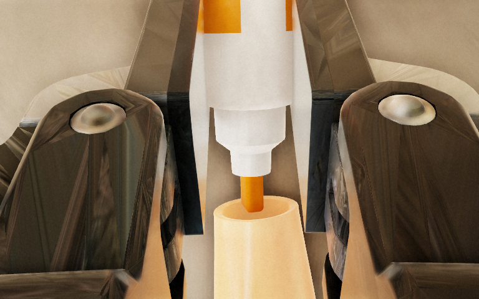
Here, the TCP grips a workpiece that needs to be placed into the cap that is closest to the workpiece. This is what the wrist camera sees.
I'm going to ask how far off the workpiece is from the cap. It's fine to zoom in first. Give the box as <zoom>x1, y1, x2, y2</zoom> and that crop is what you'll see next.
<zoom>120, 49, 370, 299</zoom>
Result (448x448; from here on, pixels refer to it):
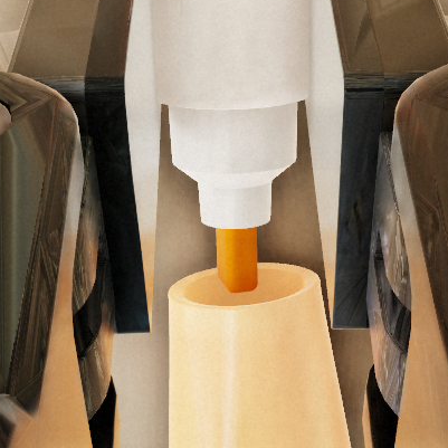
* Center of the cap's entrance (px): (243, 283)
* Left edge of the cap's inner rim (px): (181, 289)
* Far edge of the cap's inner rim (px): (241, 267)
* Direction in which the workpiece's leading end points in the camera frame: [0.03, 0.97, 0.23]

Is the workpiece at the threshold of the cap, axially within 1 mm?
Yes
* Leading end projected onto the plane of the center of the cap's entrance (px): (238, 292)
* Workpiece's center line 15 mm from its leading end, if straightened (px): (223, 138)
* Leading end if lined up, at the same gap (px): (243, 277)

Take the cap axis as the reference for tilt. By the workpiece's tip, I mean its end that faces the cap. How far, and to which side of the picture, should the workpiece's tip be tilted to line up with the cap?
4° to the right

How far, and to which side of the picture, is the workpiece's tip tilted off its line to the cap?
4° to the left

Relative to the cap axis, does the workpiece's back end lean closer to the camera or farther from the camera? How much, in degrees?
3° closer

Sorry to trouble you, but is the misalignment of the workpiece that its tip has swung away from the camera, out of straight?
Yes

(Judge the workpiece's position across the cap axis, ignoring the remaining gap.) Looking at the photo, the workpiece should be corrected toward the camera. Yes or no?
No

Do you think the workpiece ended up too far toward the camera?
Yes
